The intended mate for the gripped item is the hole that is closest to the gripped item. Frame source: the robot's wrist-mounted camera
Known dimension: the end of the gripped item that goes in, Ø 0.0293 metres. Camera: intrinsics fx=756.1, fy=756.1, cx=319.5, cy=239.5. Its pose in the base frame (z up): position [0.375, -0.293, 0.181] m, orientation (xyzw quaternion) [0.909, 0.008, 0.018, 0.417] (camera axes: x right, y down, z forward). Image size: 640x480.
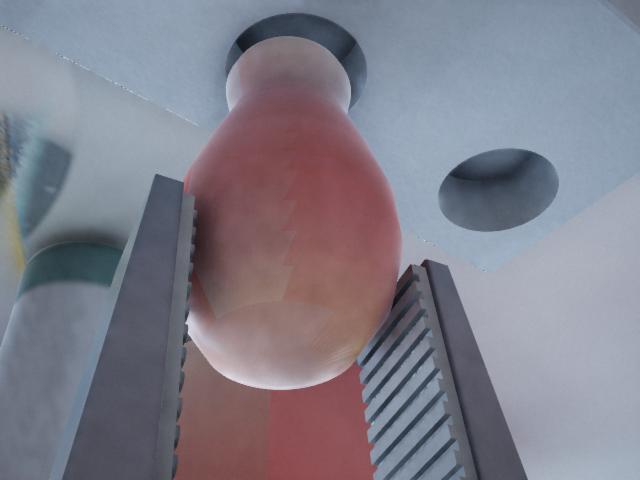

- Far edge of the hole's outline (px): (296, 128)

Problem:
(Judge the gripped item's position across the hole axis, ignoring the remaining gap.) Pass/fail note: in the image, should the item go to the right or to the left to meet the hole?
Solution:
To the right

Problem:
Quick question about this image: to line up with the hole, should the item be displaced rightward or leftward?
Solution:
It should be displaced rightward.

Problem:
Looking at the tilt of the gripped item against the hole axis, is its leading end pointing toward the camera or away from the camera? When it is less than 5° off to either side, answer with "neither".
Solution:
neither

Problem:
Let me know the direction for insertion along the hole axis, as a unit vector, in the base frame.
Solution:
[0.00, 0.00, -1.00]
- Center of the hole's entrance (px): (296, 74)

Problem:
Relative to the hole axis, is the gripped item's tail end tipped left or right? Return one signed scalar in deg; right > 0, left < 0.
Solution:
-0.6

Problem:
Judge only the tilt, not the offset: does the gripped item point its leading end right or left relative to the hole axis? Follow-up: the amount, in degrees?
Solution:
Right, 0.6°
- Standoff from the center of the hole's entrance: 4.2 mm

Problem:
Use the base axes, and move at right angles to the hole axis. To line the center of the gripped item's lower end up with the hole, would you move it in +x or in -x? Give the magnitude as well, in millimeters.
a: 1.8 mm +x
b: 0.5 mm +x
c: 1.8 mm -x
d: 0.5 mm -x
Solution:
a
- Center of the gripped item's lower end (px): (288, 85)

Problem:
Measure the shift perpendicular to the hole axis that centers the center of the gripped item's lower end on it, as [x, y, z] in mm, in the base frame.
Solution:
[1.8, -0.1, 0.0]

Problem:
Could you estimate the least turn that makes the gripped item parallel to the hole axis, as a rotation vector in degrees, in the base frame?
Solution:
[1, 1, 0]
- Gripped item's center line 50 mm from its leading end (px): (285, 252)
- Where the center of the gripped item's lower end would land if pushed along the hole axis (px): (288, 74)
